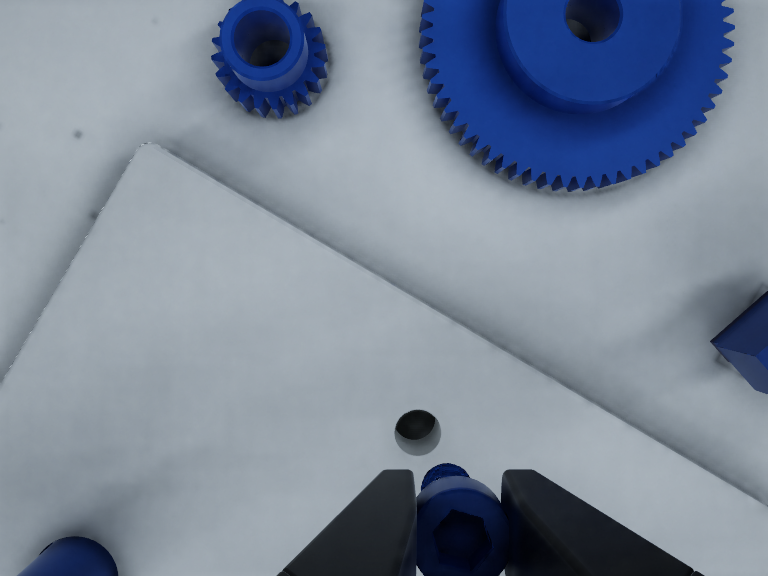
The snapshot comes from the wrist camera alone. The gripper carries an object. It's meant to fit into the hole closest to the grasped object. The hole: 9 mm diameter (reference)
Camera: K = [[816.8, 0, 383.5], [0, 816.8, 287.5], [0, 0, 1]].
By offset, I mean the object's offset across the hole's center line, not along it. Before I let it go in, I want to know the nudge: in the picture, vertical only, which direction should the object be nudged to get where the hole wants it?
Up

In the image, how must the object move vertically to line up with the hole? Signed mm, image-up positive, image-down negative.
+2.5 mm

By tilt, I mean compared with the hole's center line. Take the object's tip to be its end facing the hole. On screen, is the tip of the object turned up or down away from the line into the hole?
down

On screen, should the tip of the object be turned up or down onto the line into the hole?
up

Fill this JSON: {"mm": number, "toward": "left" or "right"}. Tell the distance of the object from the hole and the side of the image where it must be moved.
{"mm": 2.9, "toward": "left"}
